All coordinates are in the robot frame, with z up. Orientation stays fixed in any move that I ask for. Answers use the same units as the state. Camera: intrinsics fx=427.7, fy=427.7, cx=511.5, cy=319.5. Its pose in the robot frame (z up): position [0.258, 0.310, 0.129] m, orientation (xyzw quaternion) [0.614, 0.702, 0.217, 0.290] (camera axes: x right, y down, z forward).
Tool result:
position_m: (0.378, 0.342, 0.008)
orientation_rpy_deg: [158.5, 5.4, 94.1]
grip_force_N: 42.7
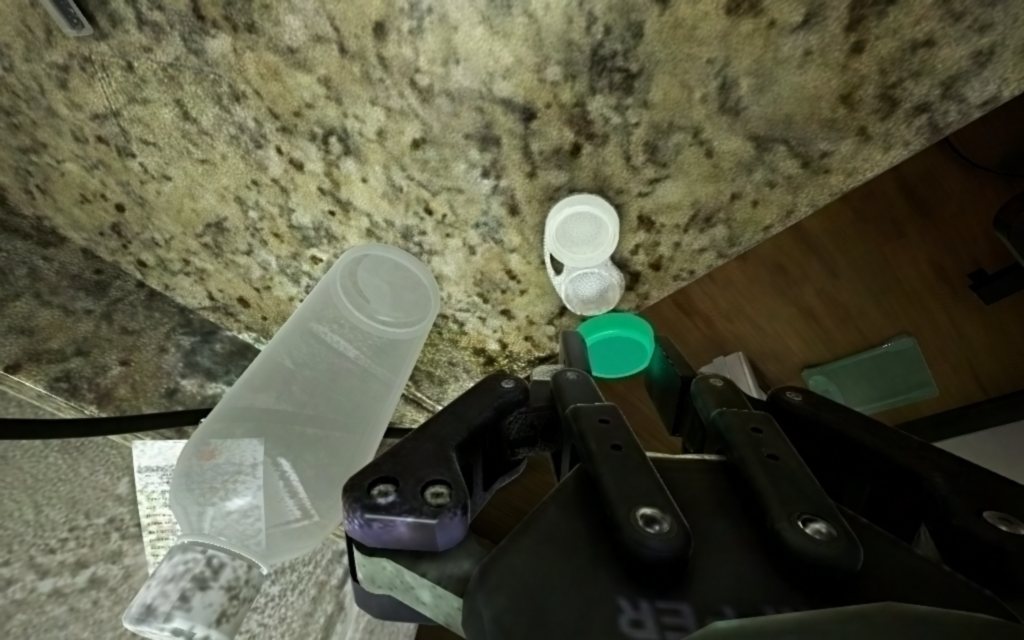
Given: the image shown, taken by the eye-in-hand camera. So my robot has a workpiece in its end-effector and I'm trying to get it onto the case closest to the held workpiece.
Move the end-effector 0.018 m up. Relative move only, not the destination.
(0.000, 0.000, 0.018)
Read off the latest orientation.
[158.5, 5.4, 94.1]
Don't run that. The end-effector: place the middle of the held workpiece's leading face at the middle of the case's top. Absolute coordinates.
(0.386, 0.335, -0.029)
